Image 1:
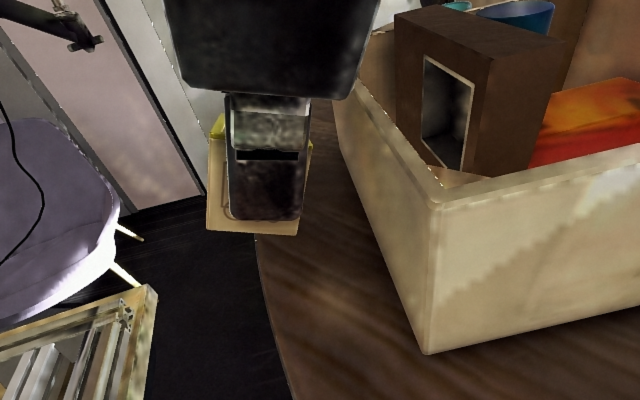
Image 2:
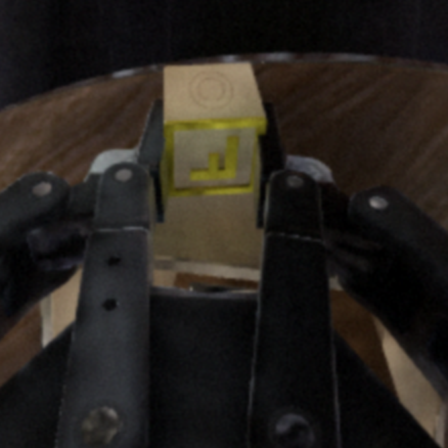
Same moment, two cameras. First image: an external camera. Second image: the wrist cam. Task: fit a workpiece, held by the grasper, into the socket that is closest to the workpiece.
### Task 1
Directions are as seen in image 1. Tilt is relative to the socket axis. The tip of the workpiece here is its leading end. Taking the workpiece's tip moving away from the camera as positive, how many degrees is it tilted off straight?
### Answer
12°
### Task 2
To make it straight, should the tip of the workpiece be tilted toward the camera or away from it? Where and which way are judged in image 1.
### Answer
The tip should be tilted 12° toward the camera.
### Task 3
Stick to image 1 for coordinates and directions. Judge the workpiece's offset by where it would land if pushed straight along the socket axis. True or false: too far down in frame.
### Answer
True
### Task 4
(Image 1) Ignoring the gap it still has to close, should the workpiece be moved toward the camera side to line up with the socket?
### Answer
No
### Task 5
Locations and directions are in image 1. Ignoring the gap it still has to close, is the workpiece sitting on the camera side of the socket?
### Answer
Yes
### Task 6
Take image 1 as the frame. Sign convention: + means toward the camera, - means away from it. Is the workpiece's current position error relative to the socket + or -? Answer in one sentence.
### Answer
The error is +.
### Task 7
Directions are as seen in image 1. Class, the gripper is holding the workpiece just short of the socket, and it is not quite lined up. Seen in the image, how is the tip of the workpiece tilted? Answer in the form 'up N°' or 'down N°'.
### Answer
down 20°
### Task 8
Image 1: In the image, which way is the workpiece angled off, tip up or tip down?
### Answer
Tip down
